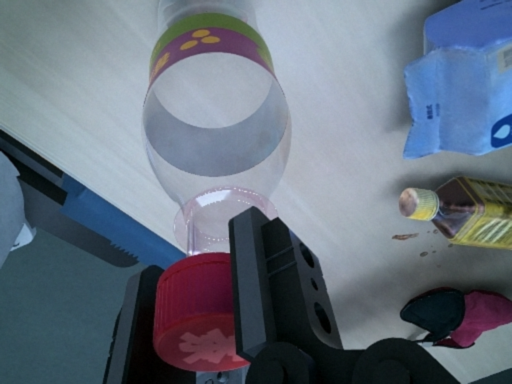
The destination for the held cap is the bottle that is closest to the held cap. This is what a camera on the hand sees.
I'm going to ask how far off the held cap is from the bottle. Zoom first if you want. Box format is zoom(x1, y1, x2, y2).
zoom(90, 134, 340, 384)
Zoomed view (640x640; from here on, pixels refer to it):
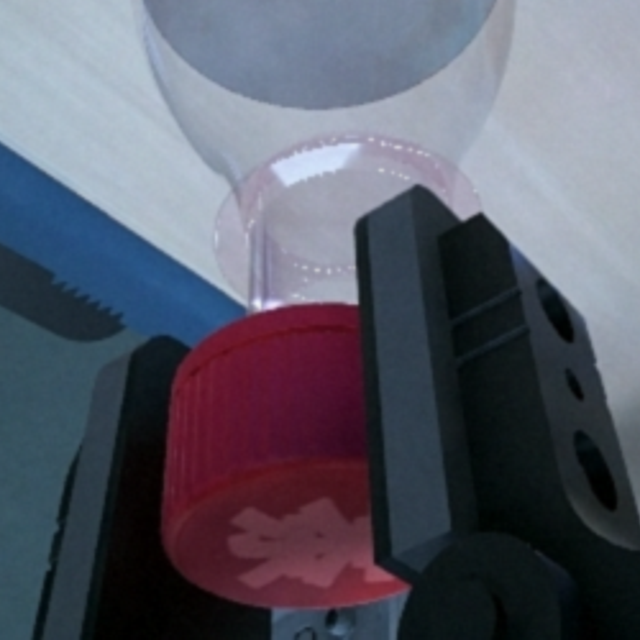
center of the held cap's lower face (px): (319, 393)
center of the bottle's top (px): (360, 340)
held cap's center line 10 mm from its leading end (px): (321, 482)
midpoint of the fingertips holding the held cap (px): (313, 366)
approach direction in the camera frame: [-0.12, -0.66, 0.74]
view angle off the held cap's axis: 55 deg
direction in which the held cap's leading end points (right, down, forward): [-0.10, -0.67, 0.74]
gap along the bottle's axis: 8.4 mm
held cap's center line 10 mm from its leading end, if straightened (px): (323, 481)
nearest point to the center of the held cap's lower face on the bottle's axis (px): (367, 404)
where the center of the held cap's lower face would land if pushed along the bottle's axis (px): (315, 328)
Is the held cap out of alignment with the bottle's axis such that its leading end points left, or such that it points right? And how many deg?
1 deg right
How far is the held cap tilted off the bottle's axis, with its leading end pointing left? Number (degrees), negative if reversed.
-1
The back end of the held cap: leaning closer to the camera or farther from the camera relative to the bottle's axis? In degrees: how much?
0 deg
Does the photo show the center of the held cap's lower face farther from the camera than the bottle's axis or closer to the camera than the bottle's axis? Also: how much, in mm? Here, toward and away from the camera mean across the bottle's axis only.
2.9 mm closer
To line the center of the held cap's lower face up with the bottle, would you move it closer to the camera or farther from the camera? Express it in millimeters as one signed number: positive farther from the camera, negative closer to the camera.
2.9
